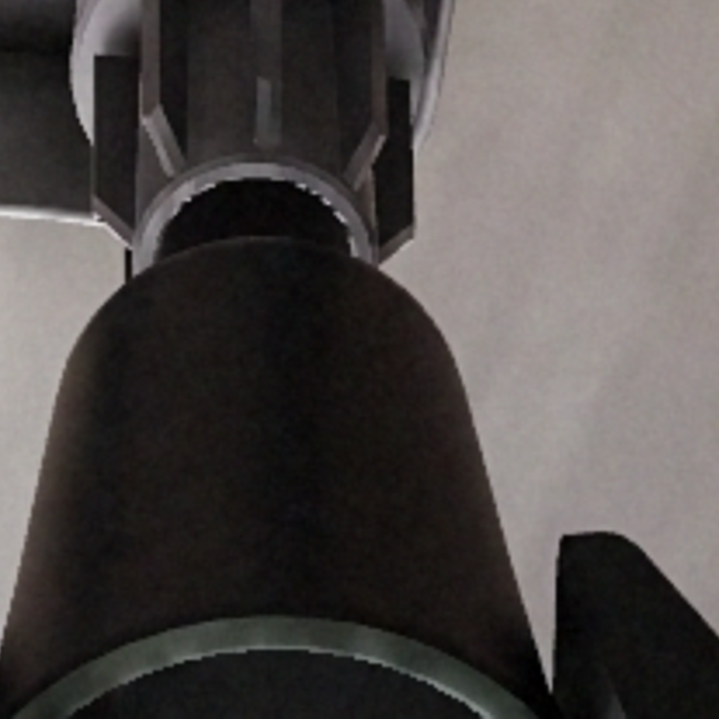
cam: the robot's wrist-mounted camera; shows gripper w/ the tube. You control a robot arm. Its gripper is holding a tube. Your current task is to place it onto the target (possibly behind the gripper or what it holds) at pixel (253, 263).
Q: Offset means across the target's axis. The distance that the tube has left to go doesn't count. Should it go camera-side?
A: Yes.

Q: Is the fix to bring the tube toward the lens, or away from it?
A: Toward the lens, 4.3 mm.

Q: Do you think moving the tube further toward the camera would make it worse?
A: No

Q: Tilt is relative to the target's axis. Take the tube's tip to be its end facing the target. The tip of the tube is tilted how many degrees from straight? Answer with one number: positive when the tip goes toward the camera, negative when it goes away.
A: -8.0°

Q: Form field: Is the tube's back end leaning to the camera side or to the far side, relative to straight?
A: The back end leans 8.0° to the camera side.

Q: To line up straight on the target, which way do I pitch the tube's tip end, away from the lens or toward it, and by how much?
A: Toward the lens, 8.0°
